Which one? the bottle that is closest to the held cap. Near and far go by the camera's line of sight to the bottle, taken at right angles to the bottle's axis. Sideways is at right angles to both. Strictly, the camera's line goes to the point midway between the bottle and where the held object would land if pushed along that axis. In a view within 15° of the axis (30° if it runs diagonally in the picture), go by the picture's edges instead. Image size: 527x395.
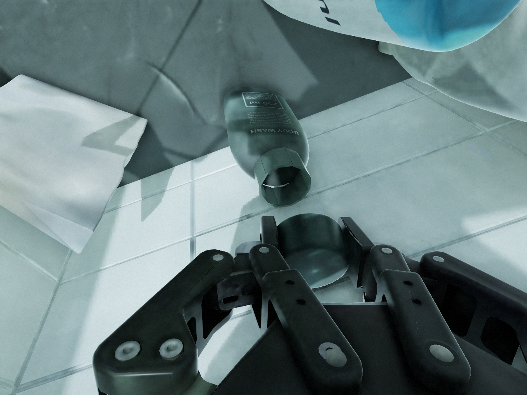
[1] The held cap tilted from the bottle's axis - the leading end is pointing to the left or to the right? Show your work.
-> Leading end at (306, 234)
20 mm back along its center line: (311, 264)
If it were straight, that would be at (318, 263)
The difference has a component of 5.9 px to the left
At about 2.01 px/mm, that's 5.9 / 2.01 = 2.9 mm
Its tail end leans asin(2.9 / 20) = 8° that way, so its leading end points to the right
=> Right

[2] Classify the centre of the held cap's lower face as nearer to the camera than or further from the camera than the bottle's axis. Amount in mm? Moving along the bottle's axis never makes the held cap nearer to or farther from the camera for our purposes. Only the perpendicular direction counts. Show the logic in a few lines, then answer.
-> Leading end at (306, 234), bottle at (285, 187)
Gap along the axis ≈ 31.7 mm
Pushed straight on, it lands at (291, 198)
Its miss has a component of 13.2 px further from the camera
Scale that way ≈ 1.22 px/mm
Offset = 13.2 / 1.22 = 10.8 mm
=> 10.8 mm further
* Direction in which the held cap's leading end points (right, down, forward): [-0.03, -0.64, 0.77]
